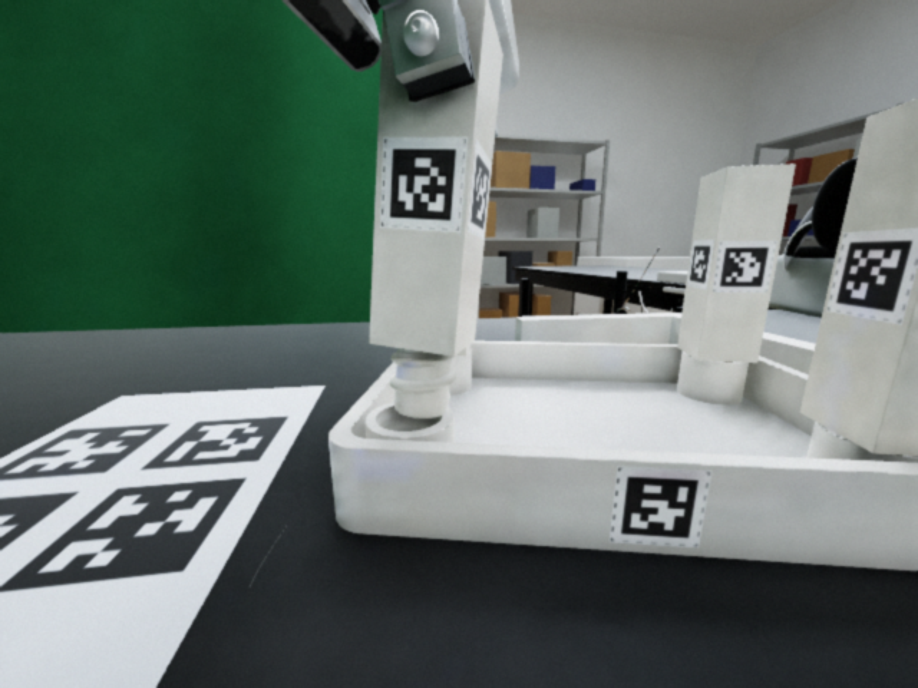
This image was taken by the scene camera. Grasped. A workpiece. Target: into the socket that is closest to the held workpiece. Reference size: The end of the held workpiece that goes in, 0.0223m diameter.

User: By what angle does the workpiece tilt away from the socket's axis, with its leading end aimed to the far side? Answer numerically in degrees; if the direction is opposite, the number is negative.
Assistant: -1.2
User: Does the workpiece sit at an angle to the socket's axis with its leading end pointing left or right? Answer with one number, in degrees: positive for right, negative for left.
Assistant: -5.4
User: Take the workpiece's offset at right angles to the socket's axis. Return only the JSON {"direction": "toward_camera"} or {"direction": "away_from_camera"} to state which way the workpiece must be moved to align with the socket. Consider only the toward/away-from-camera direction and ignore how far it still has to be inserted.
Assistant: {"direction": "toward_camera"}
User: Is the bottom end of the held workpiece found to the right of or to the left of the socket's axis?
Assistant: Right
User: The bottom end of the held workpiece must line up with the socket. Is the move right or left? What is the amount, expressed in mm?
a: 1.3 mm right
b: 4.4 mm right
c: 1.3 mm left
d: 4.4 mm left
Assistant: d
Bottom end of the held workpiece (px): (421, 408)
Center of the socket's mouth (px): (409, 416)
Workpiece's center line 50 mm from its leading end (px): (430, 275)
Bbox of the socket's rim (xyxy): [375, 403, 442, 430]
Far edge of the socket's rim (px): (409, 403)
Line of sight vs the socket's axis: 65.8°
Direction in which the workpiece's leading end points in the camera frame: [-0.09, 0.98, 0.20]
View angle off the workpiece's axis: 68.1°
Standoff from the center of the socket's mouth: 1.4 mm
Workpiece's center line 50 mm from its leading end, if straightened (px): (417, 274)
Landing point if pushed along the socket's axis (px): (421, 412)
